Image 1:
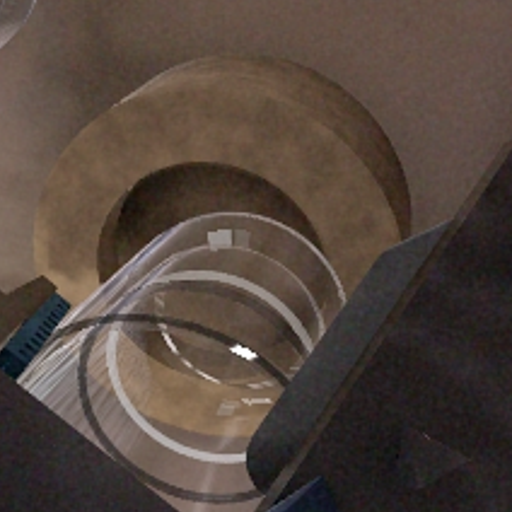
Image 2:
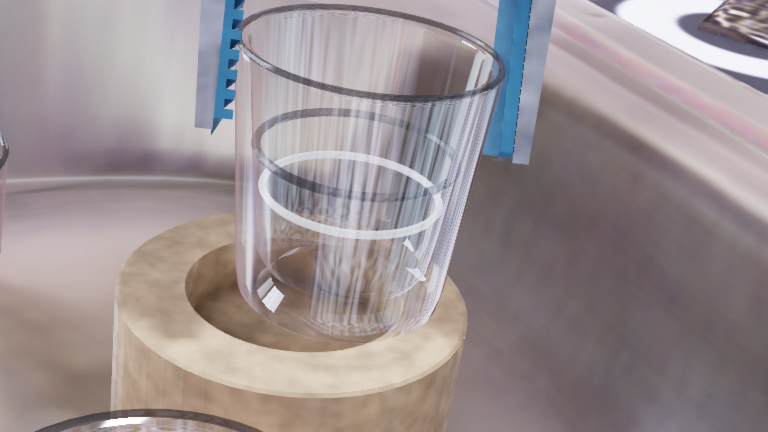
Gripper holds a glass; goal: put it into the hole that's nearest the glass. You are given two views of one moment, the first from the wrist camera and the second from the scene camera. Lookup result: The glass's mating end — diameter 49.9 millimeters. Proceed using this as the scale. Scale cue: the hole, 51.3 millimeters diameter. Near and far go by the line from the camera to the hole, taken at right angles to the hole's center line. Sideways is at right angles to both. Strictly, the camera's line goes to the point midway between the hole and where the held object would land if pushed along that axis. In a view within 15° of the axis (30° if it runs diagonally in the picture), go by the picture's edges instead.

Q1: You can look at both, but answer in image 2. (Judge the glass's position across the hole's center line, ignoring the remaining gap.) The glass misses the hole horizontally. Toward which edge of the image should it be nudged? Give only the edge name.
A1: left
